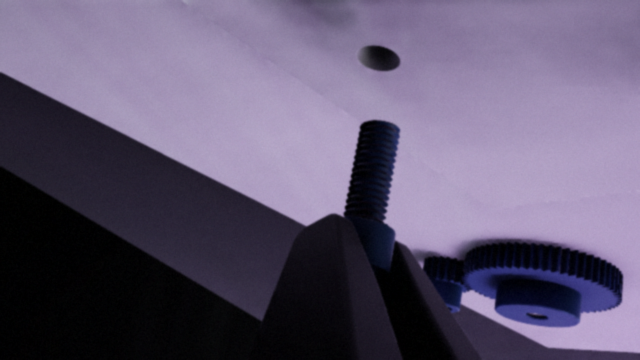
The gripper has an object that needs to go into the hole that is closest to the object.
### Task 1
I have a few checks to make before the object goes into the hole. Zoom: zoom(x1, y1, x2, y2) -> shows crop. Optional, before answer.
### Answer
zoom(270, 30, 540, 300)
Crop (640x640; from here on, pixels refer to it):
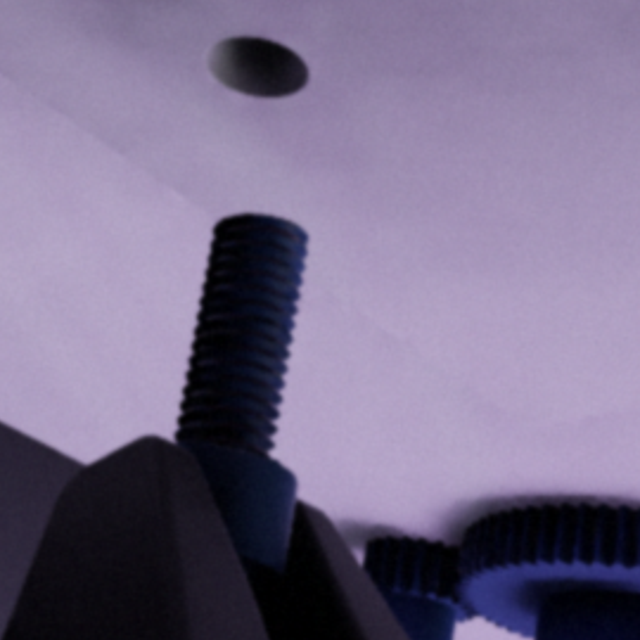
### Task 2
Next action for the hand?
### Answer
Tilt the object's tail end 4° closer to the camera, pivoting on its leading end. Move the object 3.4 mm left. Then push it straight in.
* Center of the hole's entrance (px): (256, 69)
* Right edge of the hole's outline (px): (306, 79)
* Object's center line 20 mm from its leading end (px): (219, 466)
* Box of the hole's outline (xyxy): [206, 38, 306, 98]
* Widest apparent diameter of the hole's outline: 102 px
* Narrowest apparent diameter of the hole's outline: 56 px
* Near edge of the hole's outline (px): (261, 40)
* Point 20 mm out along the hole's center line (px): (210, 274)
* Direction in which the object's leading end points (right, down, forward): [0.19, -0.93, 0.31]
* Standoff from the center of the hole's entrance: 15.5 mm
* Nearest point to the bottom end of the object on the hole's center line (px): (220, 227)
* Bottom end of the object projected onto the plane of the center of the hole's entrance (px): (295, 74)
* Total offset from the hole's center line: 3.4 mm
